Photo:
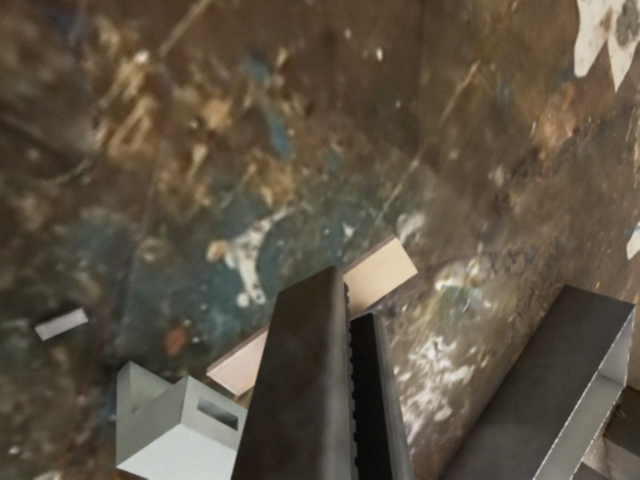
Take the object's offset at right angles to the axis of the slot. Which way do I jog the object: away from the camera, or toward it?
toward
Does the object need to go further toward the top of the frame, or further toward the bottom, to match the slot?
Further toward the bottom
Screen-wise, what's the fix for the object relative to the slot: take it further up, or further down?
Take it further down on the screen.
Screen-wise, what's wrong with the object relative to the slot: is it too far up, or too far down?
It's too far up on the screen.
